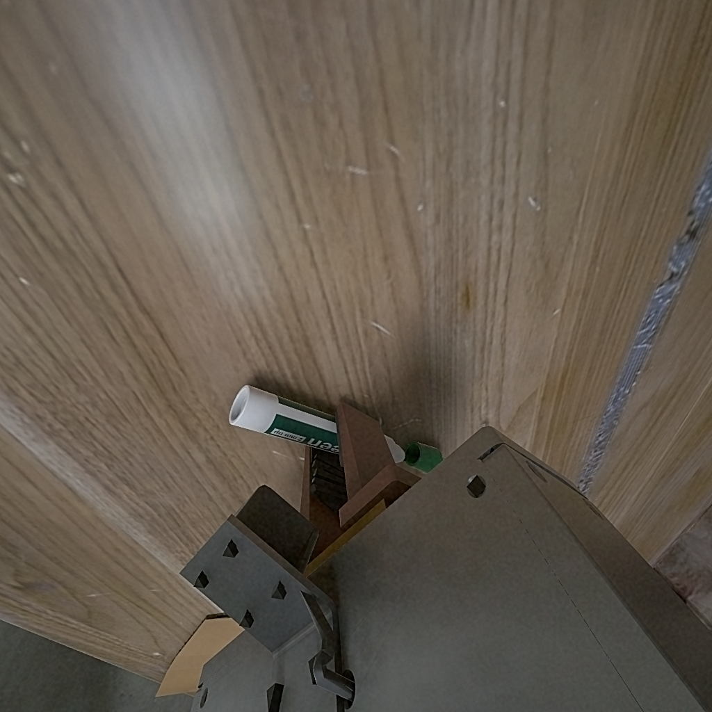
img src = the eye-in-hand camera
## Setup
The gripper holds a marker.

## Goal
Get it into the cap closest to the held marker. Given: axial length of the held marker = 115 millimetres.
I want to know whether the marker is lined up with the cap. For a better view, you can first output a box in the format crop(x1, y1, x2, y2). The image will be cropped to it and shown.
crop(350, 400, 450, 500)
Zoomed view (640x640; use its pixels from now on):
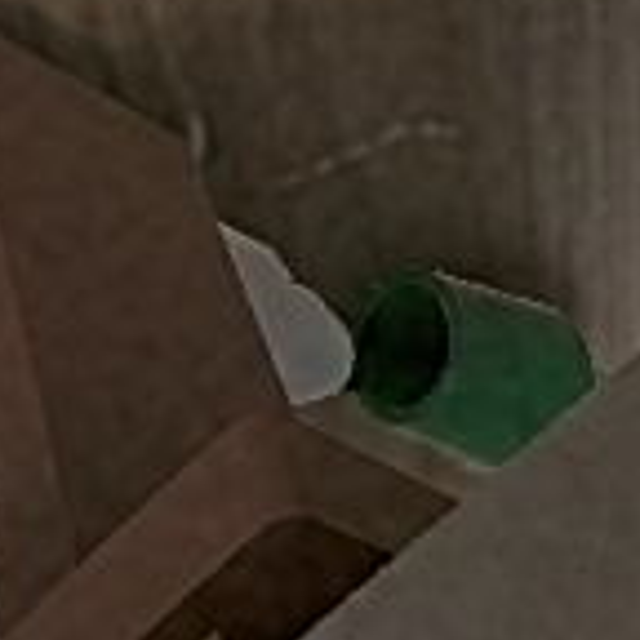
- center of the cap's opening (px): (402, 344)
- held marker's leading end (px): (371, 373)
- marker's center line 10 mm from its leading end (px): (307, 352)
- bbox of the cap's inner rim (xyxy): [357, 283, 448, 408]
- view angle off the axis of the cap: 45°
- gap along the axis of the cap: 1.3 mm
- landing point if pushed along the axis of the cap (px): (380, 376)
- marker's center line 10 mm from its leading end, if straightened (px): (300, 348)

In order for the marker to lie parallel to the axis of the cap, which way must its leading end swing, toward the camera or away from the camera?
toward

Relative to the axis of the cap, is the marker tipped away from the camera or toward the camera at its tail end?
toward

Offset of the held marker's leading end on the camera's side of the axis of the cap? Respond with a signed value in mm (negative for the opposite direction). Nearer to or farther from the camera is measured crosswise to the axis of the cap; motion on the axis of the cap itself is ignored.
-1.7
